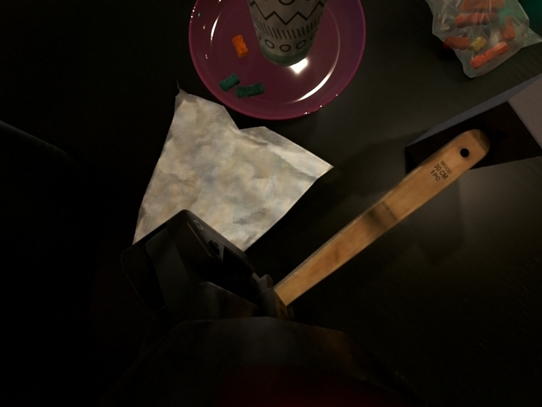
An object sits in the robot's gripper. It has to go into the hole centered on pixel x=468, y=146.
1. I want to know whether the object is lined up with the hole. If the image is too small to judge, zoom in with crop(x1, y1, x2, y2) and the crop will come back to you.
crop(312, 60, 542, 290)
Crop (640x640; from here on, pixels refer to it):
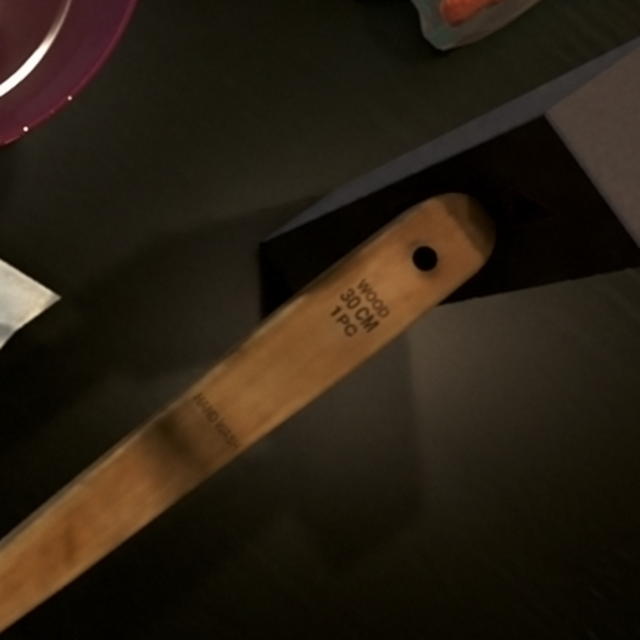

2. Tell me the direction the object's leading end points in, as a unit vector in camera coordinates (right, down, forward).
[0.80, -0.60, 0.09]

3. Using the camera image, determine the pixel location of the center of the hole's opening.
(435, 239)

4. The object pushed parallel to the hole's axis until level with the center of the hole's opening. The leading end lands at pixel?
(485, 206)

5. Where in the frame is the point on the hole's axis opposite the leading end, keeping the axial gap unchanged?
(425, 246)

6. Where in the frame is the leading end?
(474, 213)

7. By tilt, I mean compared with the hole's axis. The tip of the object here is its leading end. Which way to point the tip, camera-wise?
Toward the camera.

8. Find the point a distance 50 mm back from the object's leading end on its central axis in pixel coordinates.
(331, 327)

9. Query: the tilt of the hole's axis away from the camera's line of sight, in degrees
52°

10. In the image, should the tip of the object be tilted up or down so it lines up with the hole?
down

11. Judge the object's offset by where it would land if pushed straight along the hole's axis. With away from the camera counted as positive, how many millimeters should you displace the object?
19.6 mm

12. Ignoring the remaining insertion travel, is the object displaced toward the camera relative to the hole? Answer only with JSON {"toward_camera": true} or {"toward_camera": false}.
{"toward_camera": true}
